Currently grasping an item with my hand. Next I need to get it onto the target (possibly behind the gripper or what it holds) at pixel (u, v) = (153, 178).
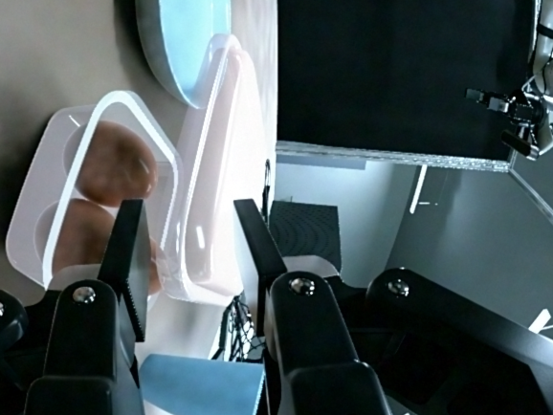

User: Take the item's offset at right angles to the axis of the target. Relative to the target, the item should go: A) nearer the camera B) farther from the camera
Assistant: A

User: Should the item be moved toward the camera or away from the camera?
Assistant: toward the camera
